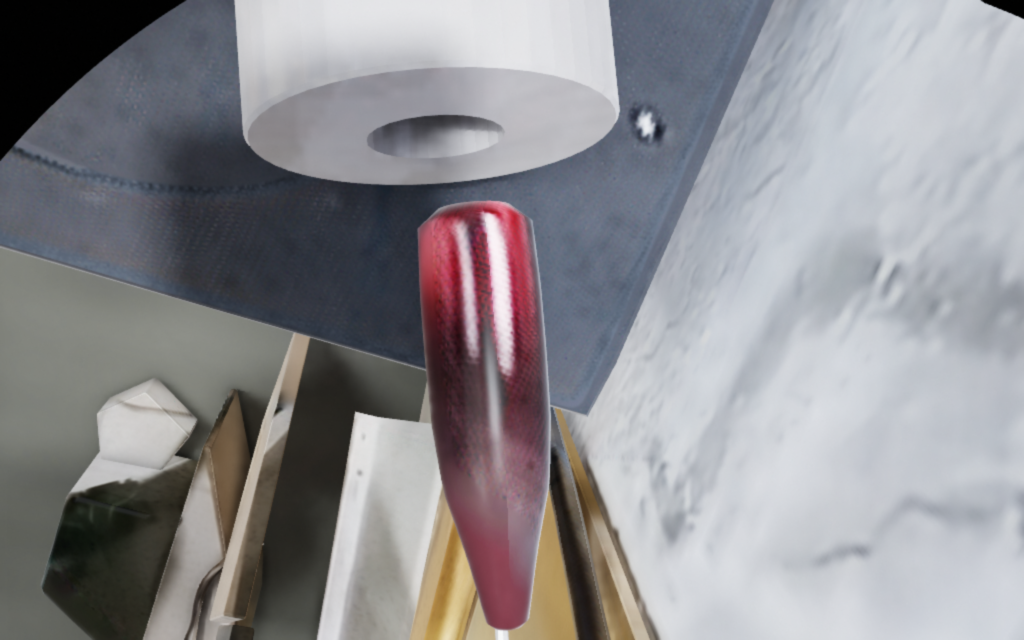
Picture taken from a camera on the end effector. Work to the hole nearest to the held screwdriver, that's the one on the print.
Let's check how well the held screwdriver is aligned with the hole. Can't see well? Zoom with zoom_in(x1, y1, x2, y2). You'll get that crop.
zoom_in(80, 0, 690, 610)
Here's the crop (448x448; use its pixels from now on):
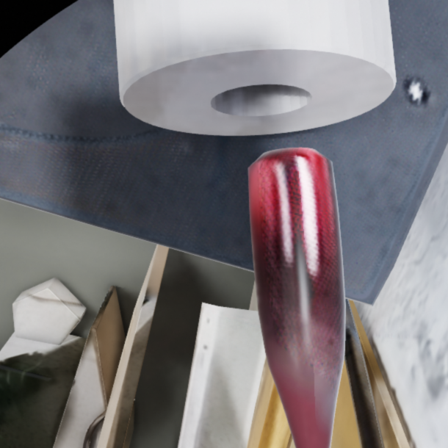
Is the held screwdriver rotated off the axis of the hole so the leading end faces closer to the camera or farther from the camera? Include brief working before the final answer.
Leading end at (289, 153)
50 mm back along its center line: (309, 413)
If it were straight, that would be at (311, 415)
The difference has a component of 1.9 px farther from the camera
At about 1.15 px/mm, that's 1.9 / 1.15 = 1.7 mm
Its tail end leans asin(1.7 / 50) = 2° that way, so its leading end points closer to the camera
=> closer
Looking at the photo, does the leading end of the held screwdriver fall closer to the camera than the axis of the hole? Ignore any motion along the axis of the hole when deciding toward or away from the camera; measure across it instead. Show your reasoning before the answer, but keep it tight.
Leading end at (289, 153), hole at (261, 101)
Gap along the axis ≈ 9.0 mm
Pushed straight in, it lands at (285, 107)
Its miss has a component of 8.0 px farther from the camera
Scale that way ≈ 1.57 px/mm
Offset = 8.0 / 1.57 = 5.1 mm
=> no
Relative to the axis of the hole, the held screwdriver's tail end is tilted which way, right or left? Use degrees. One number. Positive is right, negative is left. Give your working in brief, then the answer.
Leading end at (289, 153)
50 mm back along its center line: (309, 413)
If it were straight, that would be at (311, 415)
The difference has a component of 2.1 px left
At about 5.3 px/mm, that's 2.1 / 5.3 = 0.4 mm
Its tail end leans asin(0.4 / 50) = 0° that way
=> 0
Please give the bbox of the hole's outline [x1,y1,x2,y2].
[209, 84, 312, 116]
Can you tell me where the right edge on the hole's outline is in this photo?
(312, 97)
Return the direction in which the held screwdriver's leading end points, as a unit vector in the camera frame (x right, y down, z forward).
[-0.08, -1.00, 0.05]
